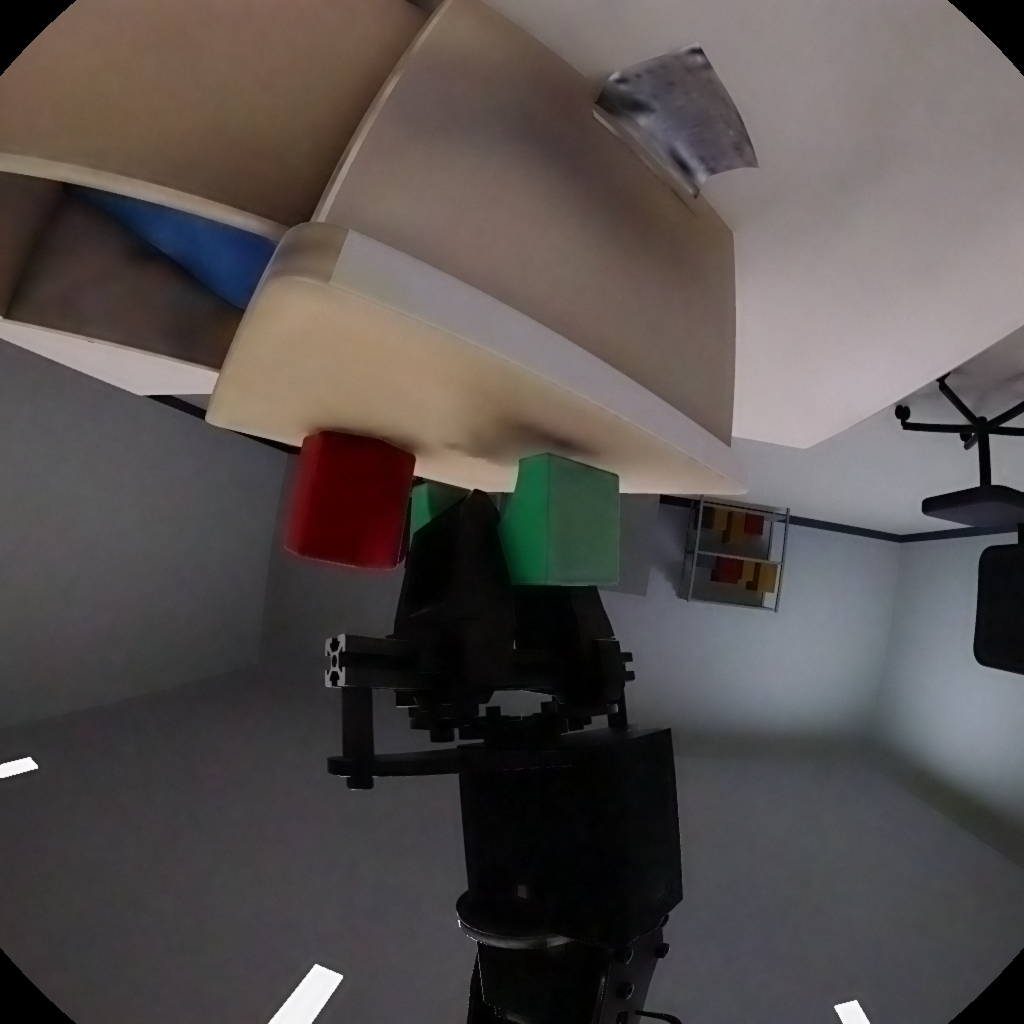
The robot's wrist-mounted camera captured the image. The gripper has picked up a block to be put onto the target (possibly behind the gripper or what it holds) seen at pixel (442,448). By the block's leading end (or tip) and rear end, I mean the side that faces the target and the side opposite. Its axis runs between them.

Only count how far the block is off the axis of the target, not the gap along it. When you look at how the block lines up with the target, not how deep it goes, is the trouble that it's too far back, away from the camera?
No

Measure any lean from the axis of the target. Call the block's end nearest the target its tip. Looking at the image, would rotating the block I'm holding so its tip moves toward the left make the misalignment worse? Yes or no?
Yes

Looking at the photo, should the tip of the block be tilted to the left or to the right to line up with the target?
To the right.

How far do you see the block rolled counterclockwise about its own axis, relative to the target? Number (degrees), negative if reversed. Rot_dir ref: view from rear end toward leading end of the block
-2

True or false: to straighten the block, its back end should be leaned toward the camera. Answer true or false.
false
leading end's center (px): (507, 479)
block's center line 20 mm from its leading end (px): (505, 548)
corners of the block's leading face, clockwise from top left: (410, 486), (548, 449), (620, 472), (481, 498)
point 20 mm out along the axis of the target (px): (431, 508)
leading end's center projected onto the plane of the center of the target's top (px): (512, 449)
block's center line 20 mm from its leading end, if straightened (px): (496, 547)
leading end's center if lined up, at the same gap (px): (437, 475)
